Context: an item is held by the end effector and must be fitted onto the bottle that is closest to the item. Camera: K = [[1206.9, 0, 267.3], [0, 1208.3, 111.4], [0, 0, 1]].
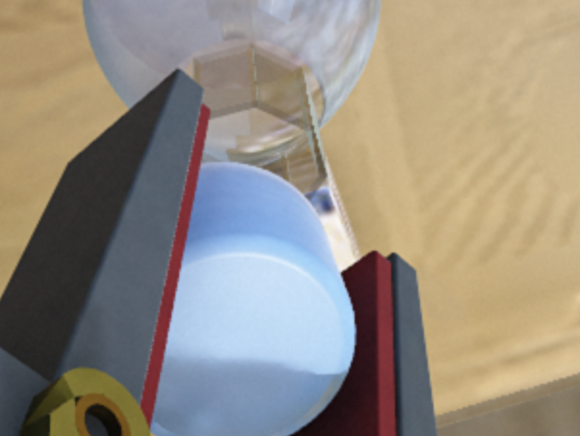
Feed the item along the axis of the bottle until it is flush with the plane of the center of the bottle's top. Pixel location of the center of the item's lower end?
(209, 145)

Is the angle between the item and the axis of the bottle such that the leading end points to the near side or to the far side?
far side

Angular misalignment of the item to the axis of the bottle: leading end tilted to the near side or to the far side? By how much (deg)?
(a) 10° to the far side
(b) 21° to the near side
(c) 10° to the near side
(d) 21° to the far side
a

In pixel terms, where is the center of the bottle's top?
(246, 170)

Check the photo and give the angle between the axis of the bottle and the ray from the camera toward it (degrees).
35

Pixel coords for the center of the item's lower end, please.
(214, 265)

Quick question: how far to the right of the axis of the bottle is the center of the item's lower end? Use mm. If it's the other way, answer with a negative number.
-5.6

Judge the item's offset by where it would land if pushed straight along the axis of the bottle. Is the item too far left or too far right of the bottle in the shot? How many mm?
Left, 5.6 mm

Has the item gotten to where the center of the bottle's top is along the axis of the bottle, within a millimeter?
no

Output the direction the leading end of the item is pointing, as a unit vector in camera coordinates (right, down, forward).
[-0.14, -0.36, 0.92]

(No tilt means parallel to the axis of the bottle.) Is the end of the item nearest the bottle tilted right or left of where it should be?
left

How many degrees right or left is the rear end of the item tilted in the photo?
5° right.

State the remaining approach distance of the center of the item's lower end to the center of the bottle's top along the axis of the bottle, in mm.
30.1 mm

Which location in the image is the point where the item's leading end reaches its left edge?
(98, 277)

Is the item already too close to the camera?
Yes

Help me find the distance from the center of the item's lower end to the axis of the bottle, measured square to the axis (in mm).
7.7
